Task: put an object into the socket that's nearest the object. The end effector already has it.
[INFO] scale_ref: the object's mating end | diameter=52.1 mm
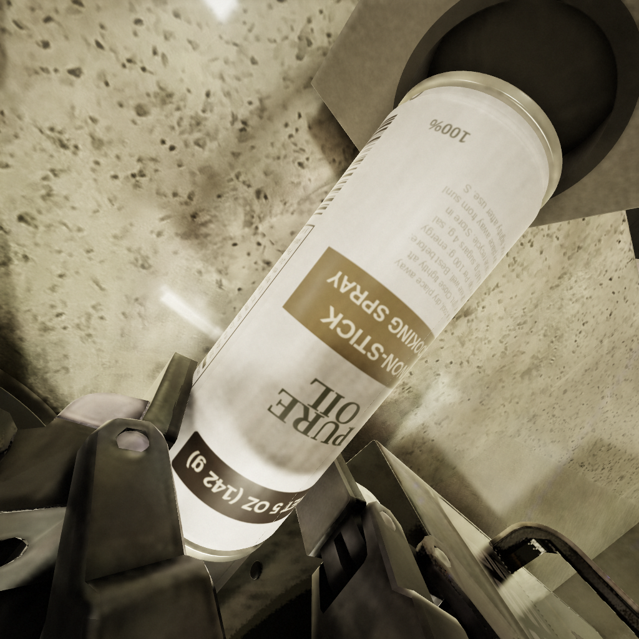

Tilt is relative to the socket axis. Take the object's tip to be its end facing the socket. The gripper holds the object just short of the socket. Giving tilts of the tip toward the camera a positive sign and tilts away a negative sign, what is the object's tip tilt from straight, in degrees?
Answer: +15.3°

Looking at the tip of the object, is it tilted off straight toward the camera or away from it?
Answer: Toward

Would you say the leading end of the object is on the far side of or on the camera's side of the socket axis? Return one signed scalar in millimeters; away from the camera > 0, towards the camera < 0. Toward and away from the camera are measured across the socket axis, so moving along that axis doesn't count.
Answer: 3.9

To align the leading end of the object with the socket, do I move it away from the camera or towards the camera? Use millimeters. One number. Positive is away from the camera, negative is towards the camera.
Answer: -3.9

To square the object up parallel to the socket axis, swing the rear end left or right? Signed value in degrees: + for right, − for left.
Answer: 5.2

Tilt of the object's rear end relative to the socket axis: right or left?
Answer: left

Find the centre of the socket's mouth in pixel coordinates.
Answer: (483, 132)

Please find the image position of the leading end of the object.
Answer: (463, 161)

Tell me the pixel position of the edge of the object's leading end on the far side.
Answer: (438, 202)

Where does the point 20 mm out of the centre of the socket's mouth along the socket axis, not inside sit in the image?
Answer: (453, 178)

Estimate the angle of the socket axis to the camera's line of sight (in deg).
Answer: 34.3°

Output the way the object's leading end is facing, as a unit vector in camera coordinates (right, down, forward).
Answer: [0.62, -0.78, -0.07]

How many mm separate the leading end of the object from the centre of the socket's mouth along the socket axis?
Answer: 8.3 mm

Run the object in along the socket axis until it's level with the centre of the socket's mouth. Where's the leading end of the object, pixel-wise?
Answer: (475, 144)

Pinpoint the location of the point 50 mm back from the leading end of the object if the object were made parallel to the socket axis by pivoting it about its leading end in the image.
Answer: (379, 289)

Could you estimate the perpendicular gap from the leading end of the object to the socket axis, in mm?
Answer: 4.0 mm
